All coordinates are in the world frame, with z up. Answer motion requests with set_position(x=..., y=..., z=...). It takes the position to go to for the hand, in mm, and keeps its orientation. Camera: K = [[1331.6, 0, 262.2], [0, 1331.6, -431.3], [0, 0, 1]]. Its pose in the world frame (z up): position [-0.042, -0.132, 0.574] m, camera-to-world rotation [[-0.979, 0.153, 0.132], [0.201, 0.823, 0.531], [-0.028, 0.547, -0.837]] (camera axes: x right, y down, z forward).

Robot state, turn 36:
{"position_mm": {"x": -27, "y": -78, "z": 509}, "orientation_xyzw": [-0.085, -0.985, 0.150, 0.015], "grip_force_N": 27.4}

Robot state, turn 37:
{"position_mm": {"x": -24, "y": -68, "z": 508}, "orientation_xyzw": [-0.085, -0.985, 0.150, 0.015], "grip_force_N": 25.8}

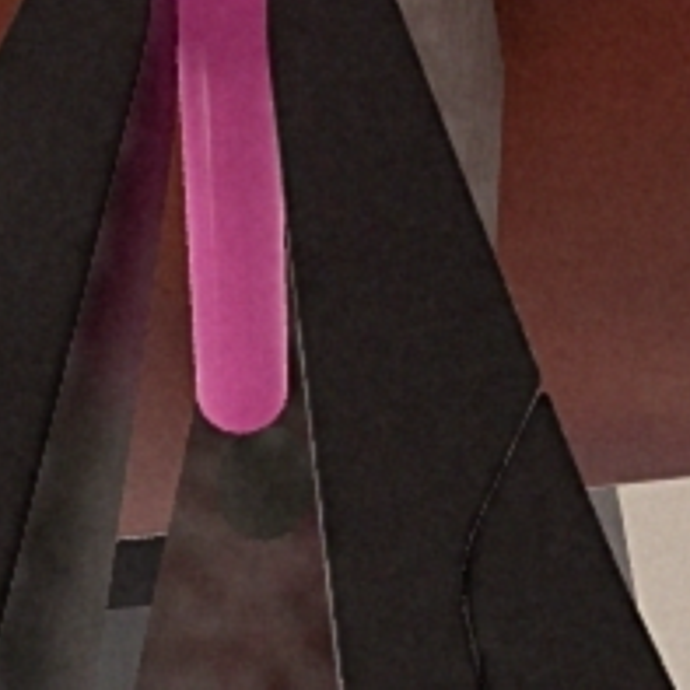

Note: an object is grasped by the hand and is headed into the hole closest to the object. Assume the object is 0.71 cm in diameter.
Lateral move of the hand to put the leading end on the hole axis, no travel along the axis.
set_position(x=-24, y=-68, z=511)

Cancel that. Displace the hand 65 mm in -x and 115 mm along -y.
set_position(x=-89, y=-183, z=508)
